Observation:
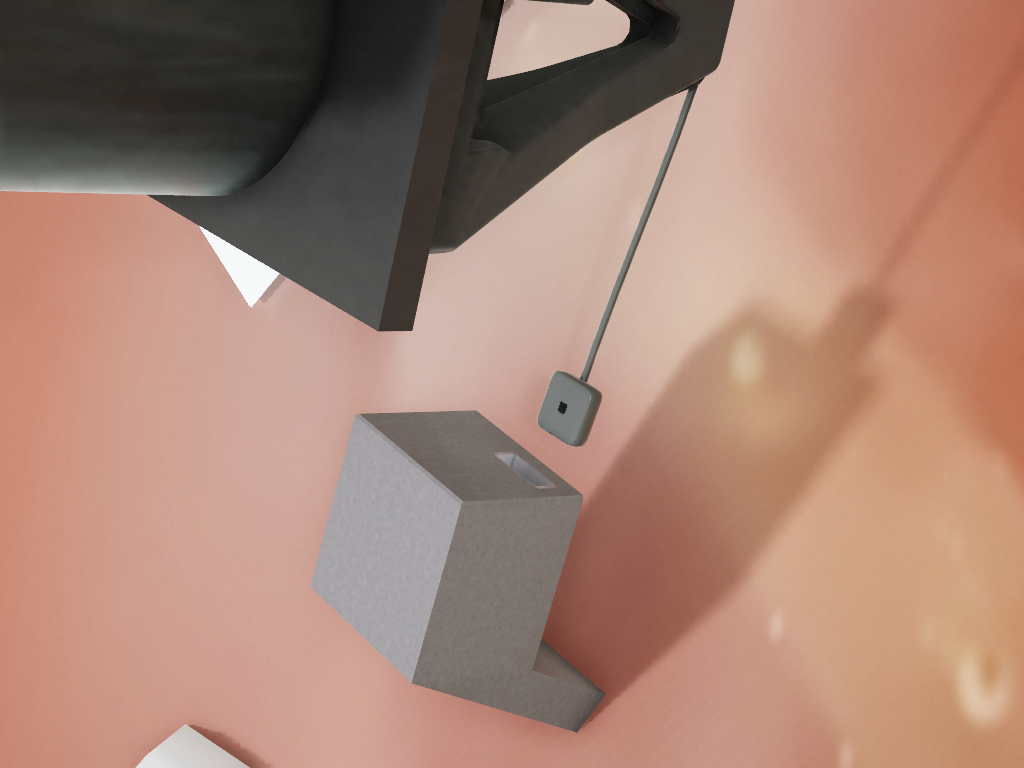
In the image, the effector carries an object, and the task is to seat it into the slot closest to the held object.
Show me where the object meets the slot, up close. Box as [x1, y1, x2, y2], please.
[400, 160, 780, 540]
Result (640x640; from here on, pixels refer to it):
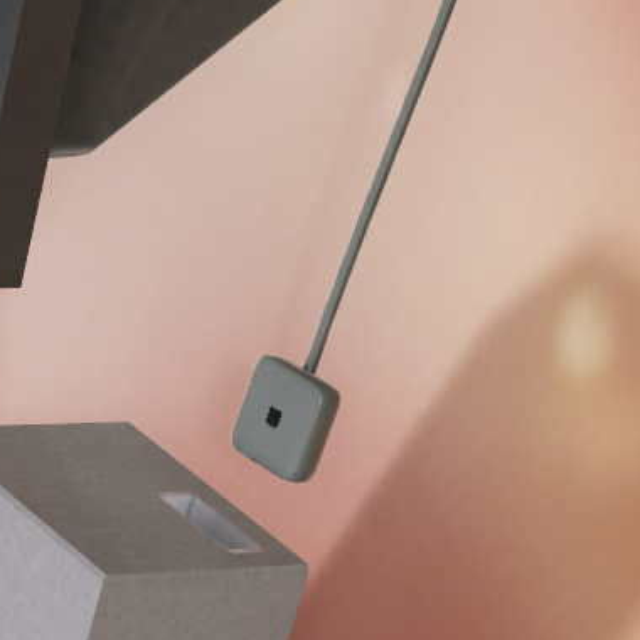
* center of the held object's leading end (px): [267, 467]
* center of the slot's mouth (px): [210, 522]
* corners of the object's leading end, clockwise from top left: [223, 444], [246, 447], [310, 490], [288, 488]
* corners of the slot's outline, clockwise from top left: [160, 496], [194, 495], [260, 548], [226, 549]
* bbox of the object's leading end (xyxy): [223, 444, 310, 490]
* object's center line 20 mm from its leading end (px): [334, 291]
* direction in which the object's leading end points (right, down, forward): [-0.34, 0.91, 0.23]
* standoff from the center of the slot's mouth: 7.9 mm
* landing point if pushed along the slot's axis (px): [247, 535]

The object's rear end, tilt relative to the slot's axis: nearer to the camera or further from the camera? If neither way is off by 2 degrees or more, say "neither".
further

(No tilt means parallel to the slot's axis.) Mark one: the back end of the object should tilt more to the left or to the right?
left

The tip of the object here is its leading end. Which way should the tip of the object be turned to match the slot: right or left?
Right

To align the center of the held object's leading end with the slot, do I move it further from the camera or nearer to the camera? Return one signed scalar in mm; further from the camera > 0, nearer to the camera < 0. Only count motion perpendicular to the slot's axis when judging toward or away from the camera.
+0.7
